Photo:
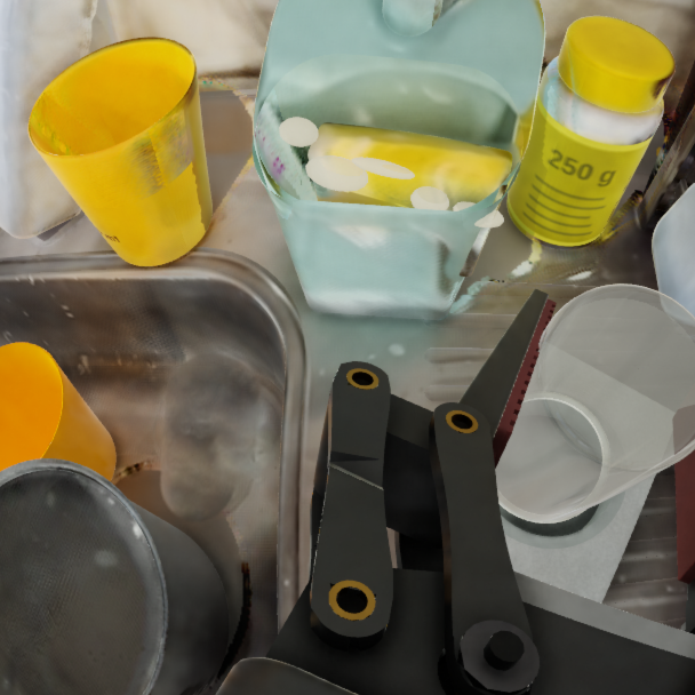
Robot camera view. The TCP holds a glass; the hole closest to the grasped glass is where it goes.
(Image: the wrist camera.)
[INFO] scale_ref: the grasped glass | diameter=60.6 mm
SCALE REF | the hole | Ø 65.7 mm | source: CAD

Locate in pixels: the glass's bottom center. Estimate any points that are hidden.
[544, 456]

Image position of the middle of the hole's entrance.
[549, 466]

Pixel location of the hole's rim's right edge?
[616, 469]

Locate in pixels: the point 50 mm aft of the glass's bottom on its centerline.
[569, 434]

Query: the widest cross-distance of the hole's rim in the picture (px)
141 px

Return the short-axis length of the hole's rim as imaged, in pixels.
131 px

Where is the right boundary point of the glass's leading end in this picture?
[608, 459]

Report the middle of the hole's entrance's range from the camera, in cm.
27.6 cm

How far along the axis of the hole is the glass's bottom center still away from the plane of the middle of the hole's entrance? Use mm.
5 mm

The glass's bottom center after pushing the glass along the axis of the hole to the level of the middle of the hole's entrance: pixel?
[542, 459]

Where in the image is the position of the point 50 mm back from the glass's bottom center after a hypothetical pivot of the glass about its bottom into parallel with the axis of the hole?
[576, 418]

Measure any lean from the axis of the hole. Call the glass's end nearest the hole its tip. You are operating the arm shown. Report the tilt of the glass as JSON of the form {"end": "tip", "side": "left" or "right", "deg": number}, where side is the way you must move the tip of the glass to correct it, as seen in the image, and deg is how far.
{"end": "tip", "side": "left", "deg": 3.6}

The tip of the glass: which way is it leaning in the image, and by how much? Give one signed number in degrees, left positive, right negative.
-3.6°

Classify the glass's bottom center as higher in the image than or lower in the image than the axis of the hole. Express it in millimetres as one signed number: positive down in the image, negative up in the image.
-3

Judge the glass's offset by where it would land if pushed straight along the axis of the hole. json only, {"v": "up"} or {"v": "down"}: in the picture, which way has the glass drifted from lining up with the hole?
{"v": "up"}

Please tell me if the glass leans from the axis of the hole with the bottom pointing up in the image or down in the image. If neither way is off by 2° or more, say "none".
up

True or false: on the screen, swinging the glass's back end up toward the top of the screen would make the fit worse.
False
